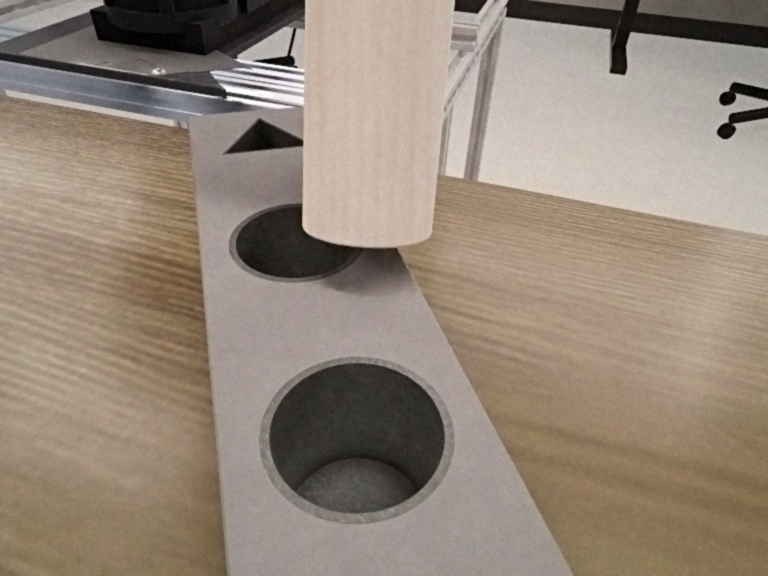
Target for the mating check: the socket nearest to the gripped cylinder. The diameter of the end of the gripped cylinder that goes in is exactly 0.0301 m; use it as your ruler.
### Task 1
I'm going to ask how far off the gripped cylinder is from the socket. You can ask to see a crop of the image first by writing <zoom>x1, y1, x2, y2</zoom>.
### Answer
<zoom>200, 0, 670, 470</zoom>
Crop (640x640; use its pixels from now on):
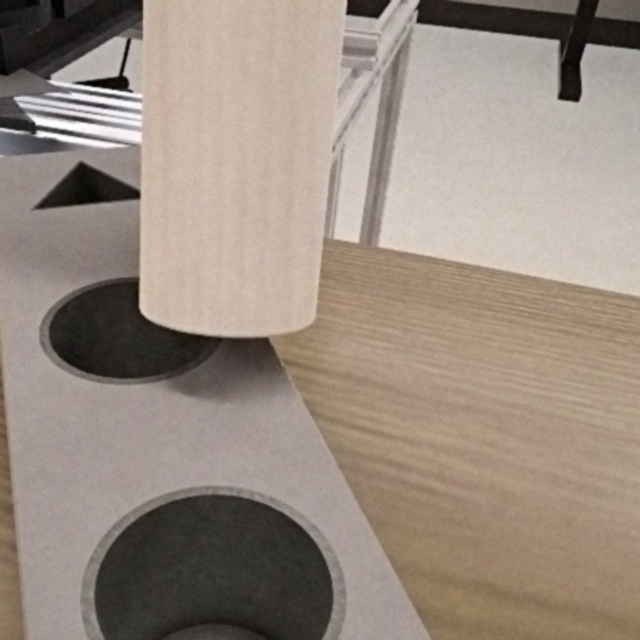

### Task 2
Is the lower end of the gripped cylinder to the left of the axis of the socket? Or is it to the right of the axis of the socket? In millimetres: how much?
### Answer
16.8 mm right

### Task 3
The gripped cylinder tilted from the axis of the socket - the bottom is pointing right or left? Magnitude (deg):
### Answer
3.5 degrees left

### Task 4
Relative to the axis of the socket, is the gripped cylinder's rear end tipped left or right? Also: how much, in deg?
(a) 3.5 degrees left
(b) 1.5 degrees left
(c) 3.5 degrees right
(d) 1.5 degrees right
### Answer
c

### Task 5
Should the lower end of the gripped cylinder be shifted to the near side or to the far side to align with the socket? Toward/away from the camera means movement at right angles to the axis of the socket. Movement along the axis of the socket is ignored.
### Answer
Far side

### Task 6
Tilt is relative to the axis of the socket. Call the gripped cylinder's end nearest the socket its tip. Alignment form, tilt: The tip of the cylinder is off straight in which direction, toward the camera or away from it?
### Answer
The tip is off straight by 19.5° toward the camera.
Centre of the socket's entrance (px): (132, 325)
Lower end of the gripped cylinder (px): (227, 314)
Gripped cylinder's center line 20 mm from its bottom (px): (234, 193)
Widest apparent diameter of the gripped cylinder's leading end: 176 px
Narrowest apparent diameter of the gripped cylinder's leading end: 45 px
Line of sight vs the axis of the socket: 54.7 degrees
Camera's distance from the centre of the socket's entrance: 14.1 cm
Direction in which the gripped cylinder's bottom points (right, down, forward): [-0.06, 0.93, 0.35]
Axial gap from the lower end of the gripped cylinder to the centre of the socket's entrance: 8.7 mm
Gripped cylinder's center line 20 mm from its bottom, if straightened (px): (229, 205)
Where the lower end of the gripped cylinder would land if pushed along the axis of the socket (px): (226, 354)
